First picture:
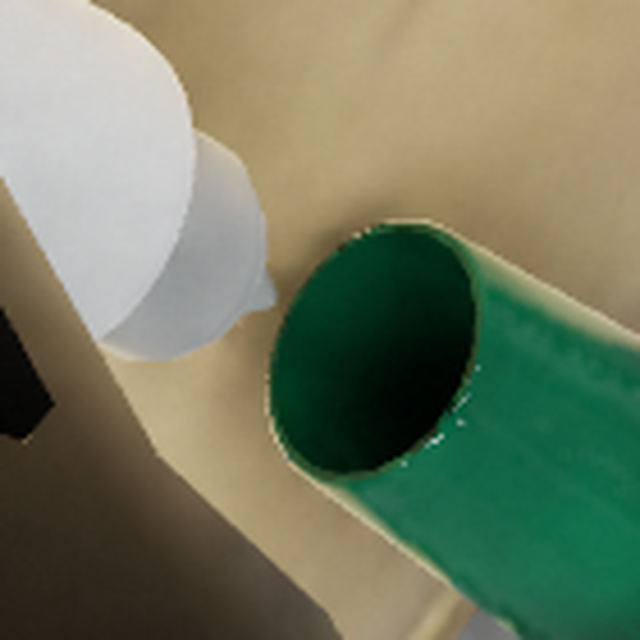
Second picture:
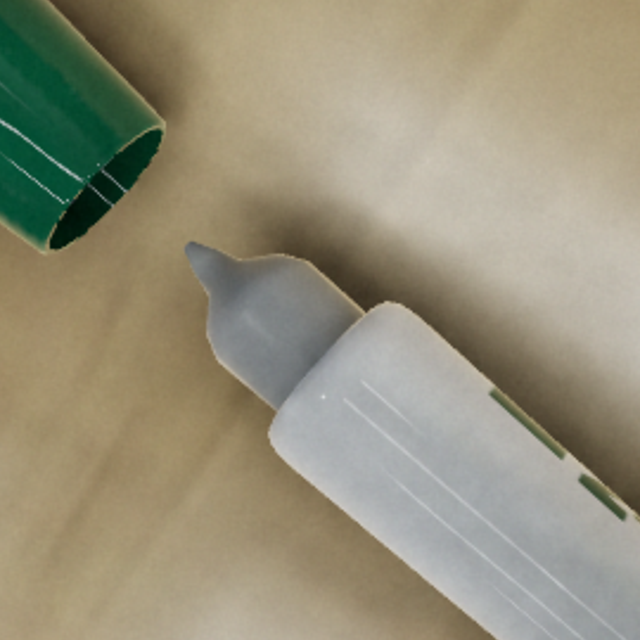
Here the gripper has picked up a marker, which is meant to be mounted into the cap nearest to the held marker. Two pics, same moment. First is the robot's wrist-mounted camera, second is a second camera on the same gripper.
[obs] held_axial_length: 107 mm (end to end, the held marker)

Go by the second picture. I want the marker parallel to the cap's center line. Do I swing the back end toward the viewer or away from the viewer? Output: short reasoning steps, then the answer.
Leading end at (187, 245)
30 mm back along its center line: (456, 479)
If it were straight, that would be at (453, 478)
The difference has a component of 5.0 px toward the viewer
At about 1.51 px/mm, that's 5.0 / 1.51 = 3.3 mm
Its back end leans asin(3.3 / 30) = 6° that way, so its leading end points away from the viewer
Answer: Away
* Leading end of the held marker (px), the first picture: (269, 298)
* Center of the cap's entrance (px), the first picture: (372, 349)
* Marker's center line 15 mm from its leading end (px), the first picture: (75, 200)
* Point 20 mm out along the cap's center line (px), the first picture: (119, 184)
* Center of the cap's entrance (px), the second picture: (106, 189)
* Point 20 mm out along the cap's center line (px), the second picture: (299, 357)
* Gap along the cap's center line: 7.3 mm
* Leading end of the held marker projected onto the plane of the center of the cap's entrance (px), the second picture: (114, 181)
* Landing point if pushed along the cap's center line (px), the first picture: (357, 355)
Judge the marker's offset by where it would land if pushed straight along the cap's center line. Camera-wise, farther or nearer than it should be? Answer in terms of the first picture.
Farther
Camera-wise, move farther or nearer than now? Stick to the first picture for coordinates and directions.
Nearer
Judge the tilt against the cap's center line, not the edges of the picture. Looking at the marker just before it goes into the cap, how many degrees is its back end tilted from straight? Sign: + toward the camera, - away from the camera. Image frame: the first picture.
+5°
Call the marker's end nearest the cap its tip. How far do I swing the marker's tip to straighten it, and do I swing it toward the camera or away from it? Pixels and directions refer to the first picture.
5°, toward the camera
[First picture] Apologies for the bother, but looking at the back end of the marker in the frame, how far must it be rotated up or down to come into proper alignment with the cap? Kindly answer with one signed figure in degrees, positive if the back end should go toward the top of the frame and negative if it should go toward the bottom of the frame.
+4°
